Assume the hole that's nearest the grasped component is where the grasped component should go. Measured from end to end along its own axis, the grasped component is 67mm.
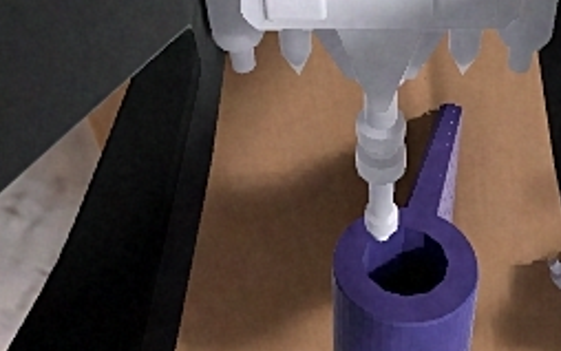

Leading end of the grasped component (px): [381, 233]
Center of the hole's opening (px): [405, 260]
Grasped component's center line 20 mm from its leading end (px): [380, 135]
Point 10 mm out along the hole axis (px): [408, 205]
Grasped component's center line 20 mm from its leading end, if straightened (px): [385, 115]
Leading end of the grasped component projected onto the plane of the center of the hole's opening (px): [380, 256]
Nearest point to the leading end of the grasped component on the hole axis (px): [406, 237]
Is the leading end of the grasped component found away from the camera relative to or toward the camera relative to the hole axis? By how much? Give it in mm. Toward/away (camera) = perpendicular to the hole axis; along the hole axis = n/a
0 mm
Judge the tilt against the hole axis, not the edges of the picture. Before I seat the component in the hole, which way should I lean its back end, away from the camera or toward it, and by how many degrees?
Away from the camera, by 10 degrees.
